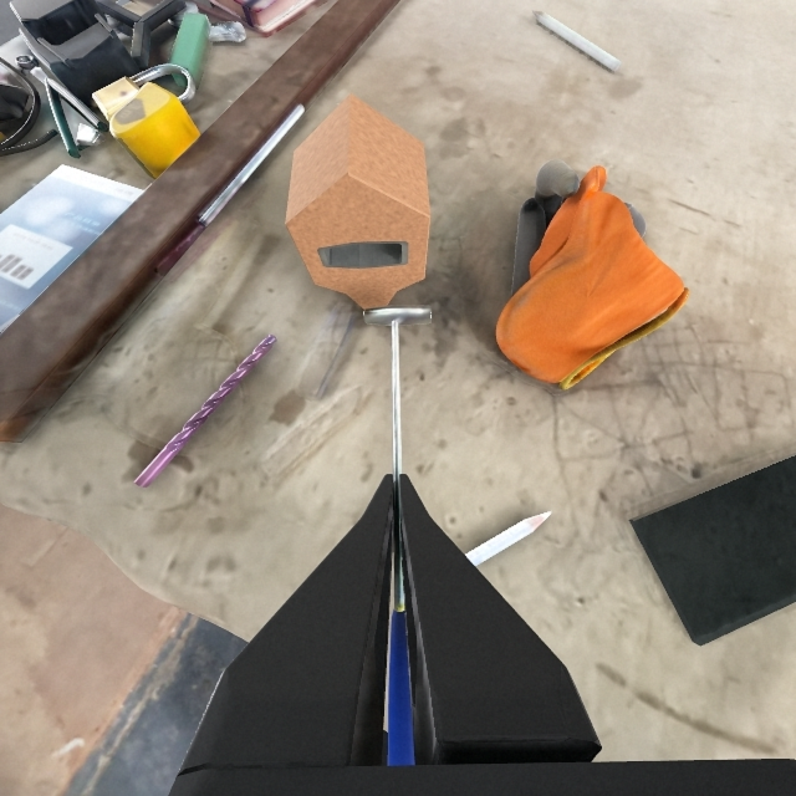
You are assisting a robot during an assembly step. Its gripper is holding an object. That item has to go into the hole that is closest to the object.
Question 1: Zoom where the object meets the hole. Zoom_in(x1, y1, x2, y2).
zoom_in(170, 150, 550, 530)
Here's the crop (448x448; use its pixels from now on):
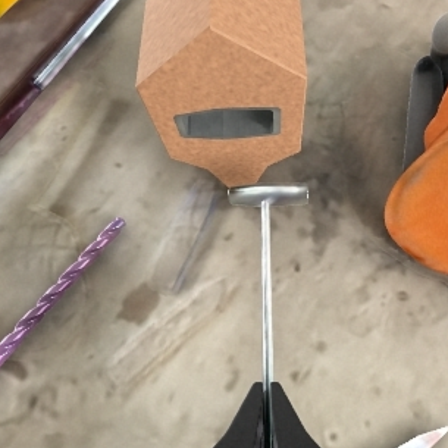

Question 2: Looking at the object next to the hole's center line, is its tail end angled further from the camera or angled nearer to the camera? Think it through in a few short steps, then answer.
Leading end at (268, 185)
50 mm back along its center line: (271, 277)
If it were straight, that would be at (272, 282)
The difference has a component of 3.9 px nearer to the camera
At about 0.76 px/mm, that's 3.9 / 0.76 = 5.1 mm
Its tail end leans asin(5.1 / 50) = 6° that way, so its leading end points further from the camera
Final answer: Nearer

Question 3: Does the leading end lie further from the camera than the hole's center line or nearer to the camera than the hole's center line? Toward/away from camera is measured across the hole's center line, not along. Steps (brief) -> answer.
Leading end at (268, 185), hole at (228, 124)
Gap along the axis ≈ 24.0 mm
Pushed straight in, it lands at (266, 145)
Its miss has a component of 20.6 px further from the camera
Scale that way ≈ 1.61 px/mm
Offset = 20.6 / 1.61 = 12.8 mm
Final answer: Further

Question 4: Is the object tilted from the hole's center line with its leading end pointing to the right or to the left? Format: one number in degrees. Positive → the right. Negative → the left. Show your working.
Leading end at (268, 185)
50 mm back along its center line: (271, 277)
If it were straight, that would be at (272, 282)
The difference has a component of 1.8 px to the left
At about 2.29 px/mm, that's 1.8 / 2.29 = 0.8 mm
Its tail end leans asin(0.8 / 50) = 1° that way, so its leading end points to the right
Final answer: 1

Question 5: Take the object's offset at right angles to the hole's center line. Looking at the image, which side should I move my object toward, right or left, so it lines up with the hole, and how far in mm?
Left, 18.4 mm

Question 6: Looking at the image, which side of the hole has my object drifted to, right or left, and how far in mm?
Right, 18.4 mm

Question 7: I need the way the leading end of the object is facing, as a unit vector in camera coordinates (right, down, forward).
[-0.02, -0.92, 0.38]

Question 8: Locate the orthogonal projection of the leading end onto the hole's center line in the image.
(228, 167)

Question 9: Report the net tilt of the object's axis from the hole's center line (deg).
6°
